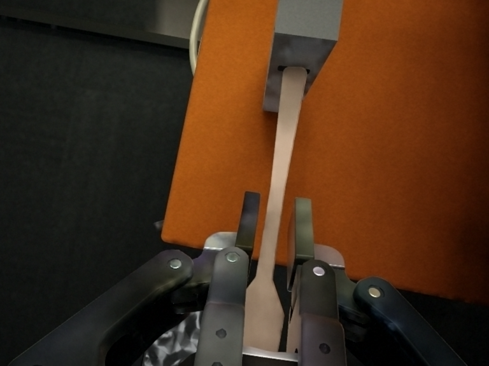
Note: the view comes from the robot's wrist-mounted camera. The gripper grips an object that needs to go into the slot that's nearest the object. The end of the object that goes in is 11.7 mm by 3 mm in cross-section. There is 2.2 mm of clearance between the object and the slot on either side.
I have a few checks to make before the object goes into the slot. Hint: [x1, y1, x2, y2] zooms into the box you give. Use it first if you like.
[210, 50, 330, 170]
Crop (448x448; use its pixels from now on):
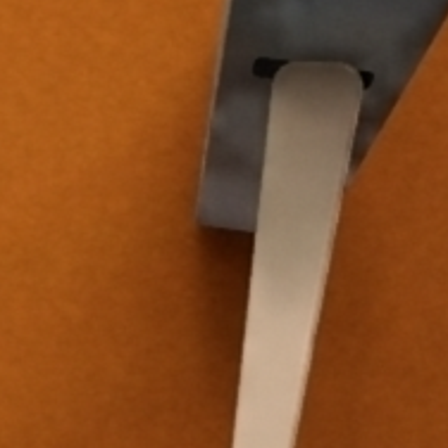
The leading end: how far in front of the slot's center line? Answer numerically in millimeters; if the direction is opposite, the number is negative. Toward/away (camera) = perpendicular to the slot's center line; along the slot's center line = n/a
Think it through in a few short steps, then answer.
Leading end at [320, 64], slot at [312, 74]
Gap along the axis ≈ 0.3 mm
Pushed straight in, it lands at [320, 62]
Its miss has a component of 12.4 px toward the viewer
Scale that way ≈ 2.8 px/mm
Offset = 12.4 / 2.8 = 4.4 mm
Answer: 4.4
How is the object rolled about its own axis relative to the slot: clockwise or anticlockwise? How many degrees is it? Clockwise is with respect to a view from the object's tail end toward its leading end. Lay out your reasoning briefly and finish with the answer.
Across its leading end, its midline runs from [280, 63] to [361, 65]
Matched to the slot, that would run from [279, 58] to [361, 70]
So it's rolled about 17° anticlockwise
Answer: 17° anticlockwise
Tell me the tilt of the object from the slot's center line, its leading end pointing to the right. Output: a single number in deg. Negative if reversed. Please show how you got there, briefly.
Leading end at [320, 64]
30 mm back along its center line: [287, 287]
If it were straight, that would be at [289, 288]
The difference has a component of 2.6 px to the left
At about 7.72 px/mm, that's 2.6 / 7.72 = 0.3 mm
Its tail end leans asin(0.3 / 30) = 1° that way, so its leading end points to the right
Answer: 1
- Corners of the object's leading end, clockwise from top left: [278, 58], [360, 60], [363, 70], [282, 68]
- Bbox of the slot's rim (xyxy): [250, 56, 376, 91]
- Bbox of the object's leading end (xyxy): [278, 58, 363, 70]
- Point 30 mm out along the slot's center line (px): [282, 292]
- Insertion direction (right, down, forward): [0.14, -0.99, 0.03]
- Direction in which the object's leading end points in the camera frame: [0.15, -0.99, 0.05]
